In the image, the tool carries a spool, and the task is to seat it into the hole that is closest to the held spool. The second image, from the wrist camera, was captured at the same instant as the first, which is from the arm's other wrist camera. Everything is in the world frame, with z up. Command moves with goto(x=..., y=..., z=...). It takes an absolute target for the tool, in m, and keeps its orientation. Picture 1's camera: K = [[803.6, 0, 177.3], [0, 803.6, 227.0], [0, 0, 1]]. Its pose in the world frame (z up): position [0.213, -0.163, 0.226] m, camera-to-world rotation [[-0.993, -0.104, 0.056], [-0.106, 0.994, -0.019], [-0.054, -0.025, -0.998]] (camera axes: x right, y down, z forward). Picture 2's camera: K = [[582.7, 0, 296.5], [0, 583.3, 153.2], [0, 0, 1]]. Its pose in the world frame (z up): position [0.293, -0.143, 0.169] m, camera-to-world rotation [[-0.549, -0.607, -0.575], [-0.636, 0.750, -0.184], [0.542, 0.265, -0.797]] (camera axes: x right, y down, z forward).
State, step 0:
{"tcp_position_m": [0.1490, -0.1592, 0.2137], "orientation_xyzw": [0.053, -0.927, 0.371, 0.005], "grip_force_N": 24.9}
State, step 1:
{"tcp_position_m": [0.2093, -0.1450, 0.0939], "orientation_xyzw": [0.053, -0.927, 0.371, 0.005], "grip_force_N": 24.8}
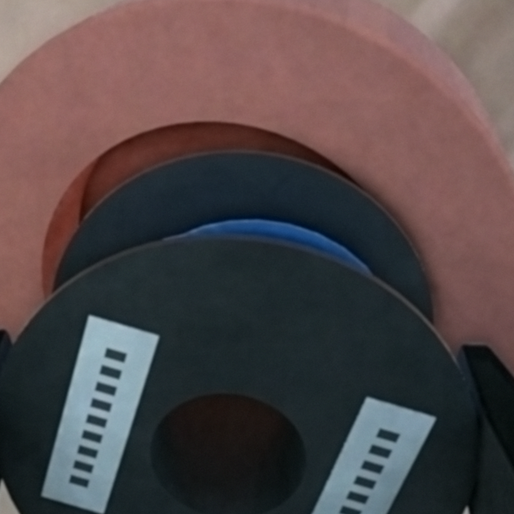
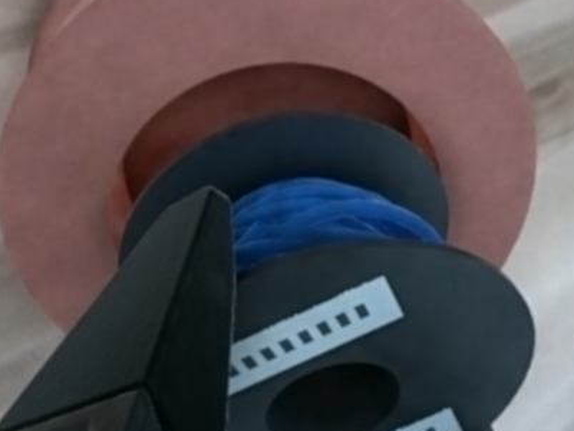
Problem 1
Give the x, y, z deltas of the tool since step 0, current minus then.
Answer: [0.0603, 0.0142, -0.1198]
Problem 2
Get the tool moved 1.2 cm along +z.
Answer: goto(x=0.2093, y=-0.1450, z=0.1059)
